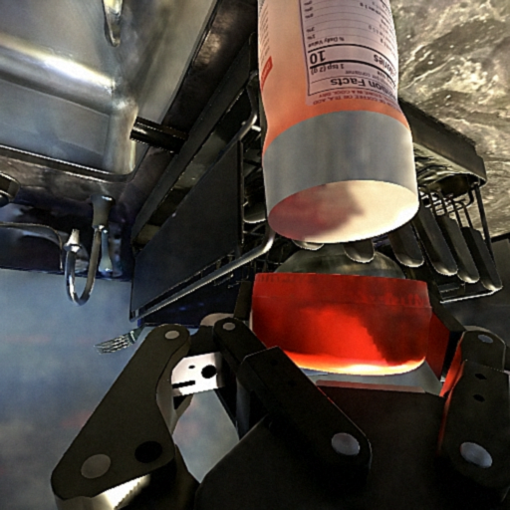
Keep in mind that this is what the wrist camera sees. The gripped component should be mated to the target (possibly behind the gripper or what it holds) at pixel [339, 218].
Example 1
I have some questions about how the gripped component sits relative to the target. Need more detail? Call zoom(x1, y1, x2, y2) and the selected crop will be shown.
zoom(200, 140, 470, 410)
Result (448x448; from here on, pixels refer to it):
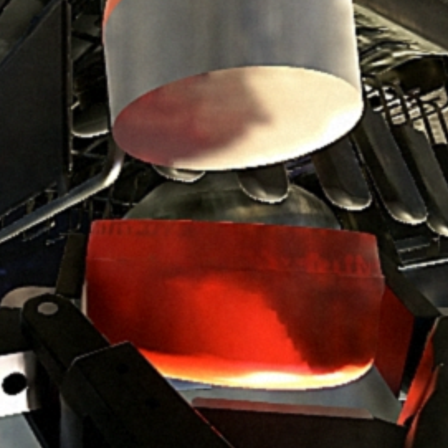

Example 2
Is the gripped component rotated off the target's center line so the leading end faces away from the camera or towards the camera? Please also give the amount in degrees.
Towards, 11°

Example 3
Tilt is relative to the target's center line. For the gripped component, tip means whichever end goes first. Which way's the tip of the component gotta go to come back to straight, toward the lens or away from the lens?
Away

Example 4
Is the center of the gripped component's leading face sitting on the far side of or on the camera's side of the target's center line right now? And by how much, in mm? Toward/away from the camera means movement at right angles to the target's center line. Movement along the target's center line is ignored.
Far side, 3 mm

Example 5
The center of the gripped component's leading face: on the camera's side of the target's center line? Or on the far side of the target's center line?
Far side

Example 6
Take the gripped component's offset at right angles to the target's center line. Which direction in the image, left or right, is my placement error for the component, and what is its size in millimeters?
Left, 4 mm

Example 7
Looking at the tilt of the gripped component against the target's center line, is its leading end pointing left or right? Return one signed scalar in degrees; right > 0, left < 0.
7

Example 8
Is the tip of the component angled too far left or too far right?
Too far right

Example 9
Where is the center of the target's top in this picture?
(231, 129)

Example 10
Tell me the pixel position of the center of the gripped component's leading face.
(225, 229)

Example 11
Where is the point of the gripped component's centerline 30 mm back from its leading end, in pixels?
(221, 343)

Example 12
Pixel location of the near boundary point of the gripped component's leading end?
(218, 221)

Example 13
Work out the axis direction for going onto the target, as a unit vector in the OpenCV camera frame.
[-0.01, -0.95, 0.32]

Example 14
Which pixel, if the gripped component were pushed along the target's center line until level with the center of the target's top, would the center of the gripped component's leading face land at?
(217, 134)

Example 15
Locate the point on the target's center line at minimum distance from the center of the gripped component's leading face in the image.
(240, 225)

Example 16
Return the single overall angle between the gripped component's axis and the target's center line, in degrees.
13°
